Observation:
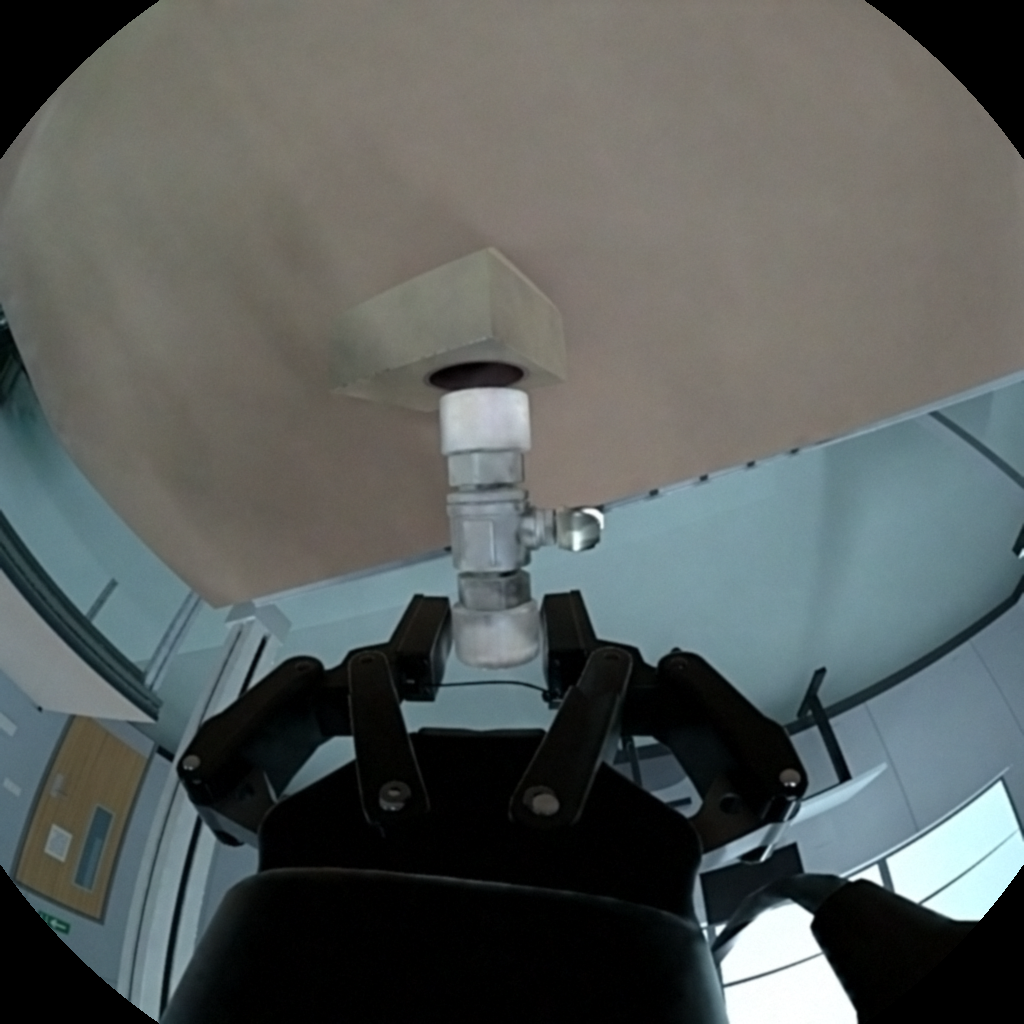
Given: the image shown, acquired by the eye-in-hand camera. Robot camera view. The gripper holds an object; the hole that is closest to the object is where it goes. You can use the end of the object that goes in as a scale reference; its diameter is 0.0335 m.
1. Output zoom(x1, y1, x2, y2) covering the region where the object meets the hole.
zoom(160, 280, 650, 770)
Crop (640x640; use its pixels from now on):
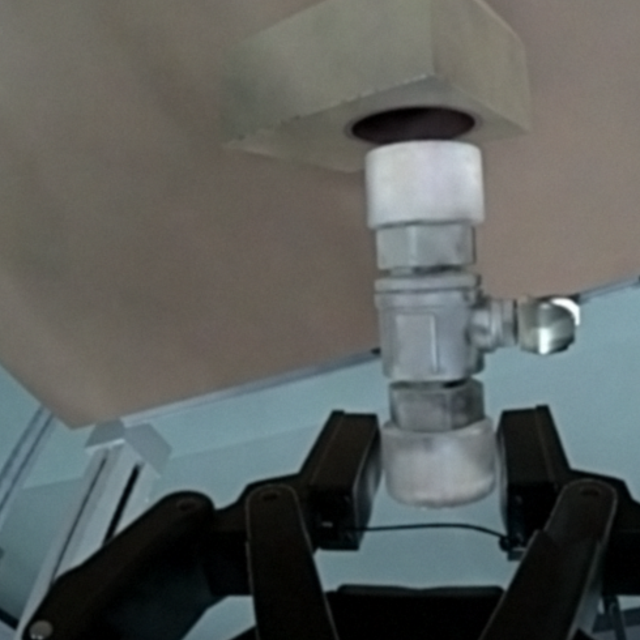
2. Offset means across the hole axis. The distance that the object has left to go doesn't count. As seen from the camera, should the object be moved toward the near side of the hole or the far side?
near
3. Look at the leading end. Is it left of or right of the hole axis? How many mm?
Right, 2.2 mm
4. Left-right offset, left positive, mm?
-2.2 mm
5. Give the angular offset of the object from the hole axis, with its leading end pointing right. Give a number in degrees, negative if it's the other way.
1
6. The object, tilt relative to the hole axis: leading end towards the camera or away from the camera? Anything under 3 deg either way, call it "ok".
ok
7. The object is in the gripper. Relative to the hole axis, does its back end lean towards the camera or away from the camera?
Away
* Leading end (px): [422, 154]
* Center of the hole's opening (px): [413, 127]
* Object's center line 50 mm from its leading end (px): [431, 325]
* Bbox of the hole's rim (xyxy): [351, 107, 475, 144]
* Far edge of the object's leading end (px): [423, 165]
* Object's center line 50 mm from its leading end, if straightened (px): [434, 325]
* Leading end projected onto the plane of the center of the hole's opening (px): [421, 130]
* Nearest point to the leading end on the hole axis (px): [414, 151]
